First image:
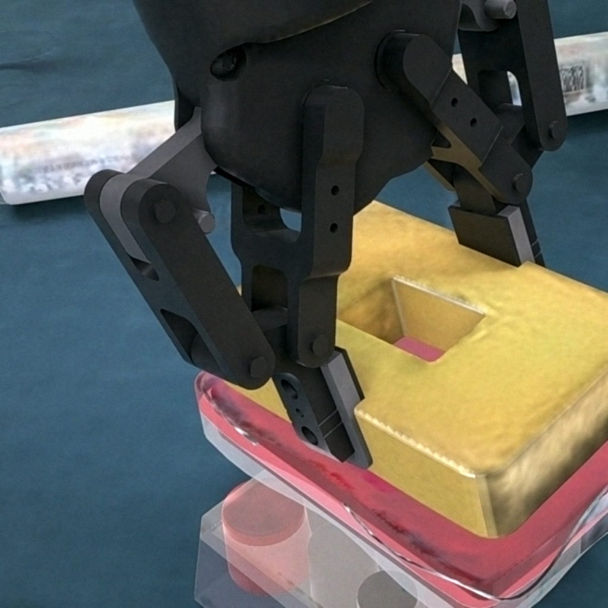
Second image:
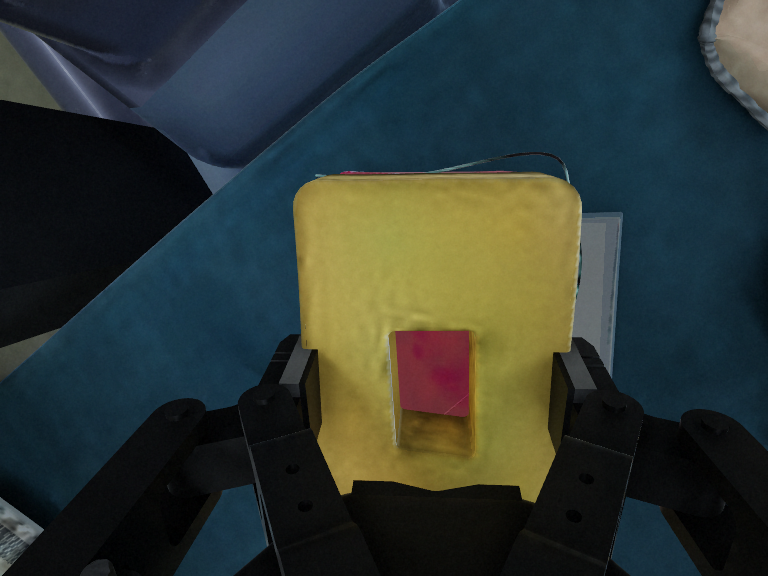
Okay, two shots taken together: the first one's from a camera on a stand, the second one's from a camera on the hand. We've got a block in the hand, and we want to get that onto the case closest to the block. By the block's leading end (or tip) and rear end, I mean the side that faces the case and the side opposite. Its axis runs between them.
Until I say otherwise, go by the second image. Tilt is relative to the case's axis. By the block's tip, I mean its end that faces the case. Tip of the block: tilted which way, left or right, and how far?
7° to the left
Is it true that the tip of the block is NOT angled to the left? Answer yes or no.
no
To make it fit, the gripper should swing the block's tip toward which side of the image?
Right
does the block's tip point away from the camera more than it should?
no
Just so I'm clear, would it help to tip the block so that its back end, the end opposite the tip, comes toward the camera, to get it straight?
Yes
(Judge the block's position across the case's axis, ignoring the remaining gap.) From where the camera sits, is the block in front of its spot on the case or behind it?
in front
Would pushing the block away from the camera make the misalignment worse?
No
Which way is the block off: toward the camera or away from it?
Toward the camera, 5.2 mm.
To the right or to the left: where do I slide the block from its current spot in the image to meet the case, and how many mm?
To the right, 1.6 mm
